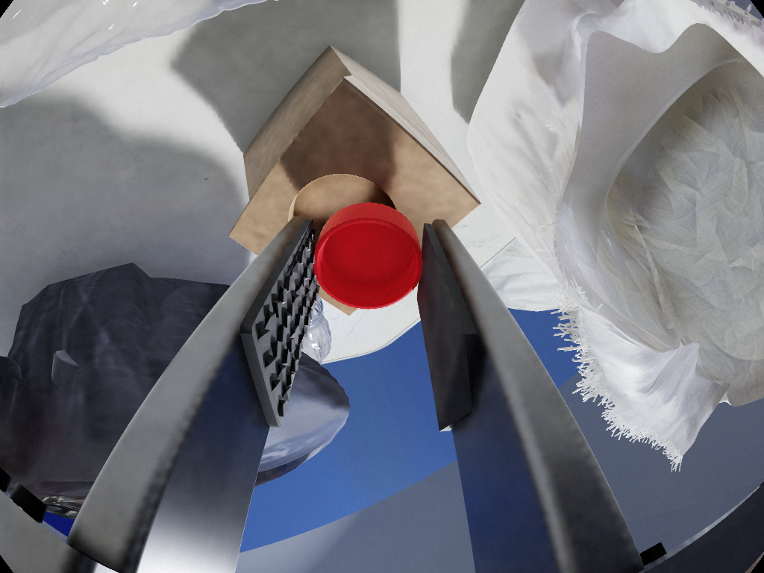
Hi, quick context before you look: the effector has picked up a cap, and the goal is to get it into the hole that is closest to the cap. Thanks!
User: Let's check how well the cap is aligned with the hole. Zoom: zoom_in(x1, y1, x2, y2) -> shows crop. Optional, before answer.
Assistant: zoom_in(240, 90, 550, 400)
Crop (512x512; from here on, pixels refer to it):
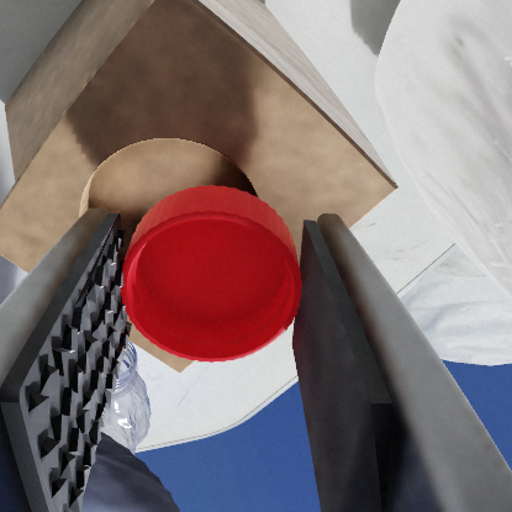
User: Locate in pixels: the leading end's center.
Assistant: [212, 259]
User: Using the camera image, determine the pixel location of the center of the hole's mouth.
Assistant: [169, 226]
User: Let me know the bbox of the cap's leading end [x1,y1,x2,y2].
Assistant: [130, 182, 295, 325]
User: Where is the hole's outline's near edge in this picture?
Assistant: [183, 139]
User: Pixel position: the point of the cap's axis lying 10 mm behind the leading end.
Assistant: [210, 289]
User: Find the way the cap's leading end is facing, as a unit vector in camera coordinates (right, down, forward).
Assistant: [0.00, -0.61, 0.79]
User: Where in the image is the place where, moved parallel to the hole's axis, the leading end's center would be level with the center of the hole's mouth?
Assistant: [214, 240]
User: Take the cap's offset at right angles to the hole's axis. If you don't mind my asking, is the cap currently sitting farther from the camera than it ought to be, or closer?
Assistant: farther
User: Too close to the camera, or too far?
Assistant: Too far.
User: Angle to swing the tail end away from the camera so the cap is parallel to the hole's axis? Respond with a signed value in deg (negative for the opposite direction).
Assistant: +0.9
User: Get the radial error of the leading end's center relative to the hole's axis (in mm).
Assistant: 9
